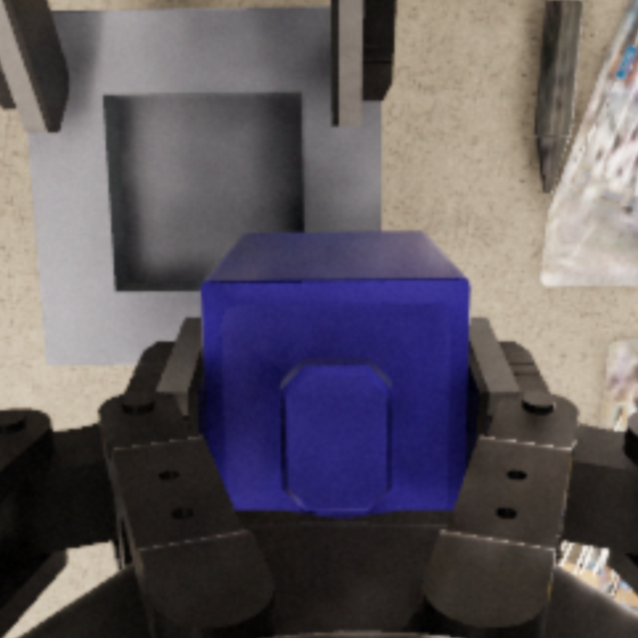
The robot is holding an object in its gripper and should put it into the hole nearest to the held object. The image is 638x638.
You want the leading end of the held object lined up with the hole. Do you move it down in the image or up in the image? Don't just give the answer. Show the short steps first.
Leading end at [334, 322], hole at [206, 194]
Gap along the axis ≈ 13.1 mm
Pushed straight in, it lands at [335, 312]
Its miss has a component of 117.5 px down in the image
Scale that way ≈ 3.92 px/mm
Offset = 117.5 / 3.92 = 30.0 mm
Answer: up
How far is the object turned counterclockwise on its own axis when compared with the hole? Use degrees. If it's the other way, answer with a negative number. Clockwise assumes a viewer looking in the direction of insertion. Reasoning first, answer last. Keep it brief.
Across its leading end, its midline runs from [244, 323] to [425, 321]
Matched to the hole, that would run from [244, 323] to [425, 321]
So it's rolled about 0°
Answer: 0
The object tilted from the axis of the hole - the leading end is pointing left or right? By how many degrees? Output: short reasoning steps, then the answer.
Leading end at [334, 322]
50 mm back along its center line: [335, 371]
If it were straight, that would be at [331, 372]
The difference has a component of 4.1 px right
At about 5.11 px/mm, that's 4.1 / 5.11 = 0.8 mm
Its back end leans asin(0.8 / 50) = 1° that way, so its leading end points left
Answer: left, 1 degree
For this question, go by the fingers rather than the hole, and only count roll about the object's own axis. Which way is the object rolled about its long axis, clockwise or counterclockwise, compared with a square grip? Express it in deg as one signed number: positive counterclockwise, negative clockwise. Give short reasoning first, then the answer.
Across its leading end, its midline runs from [244, 323] to [425, 321]
Square in the fingers, that would run from [244, 322] to [425, 322]
So it's rolled about 1° counterclockwise
Answer: 1
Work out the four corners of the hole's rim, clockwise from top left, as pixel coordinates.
[101, 93], [302, 90], [306, 290], [114, 292]
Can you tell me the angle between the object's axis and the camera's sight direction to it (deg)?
11 degrees
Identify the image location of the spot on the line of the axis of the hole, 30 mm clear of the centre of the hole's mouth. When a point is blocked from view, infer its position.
[187, 203]
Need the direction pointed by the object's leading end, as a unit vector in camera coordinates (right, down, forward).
[0.01, -0.24, 0.97]
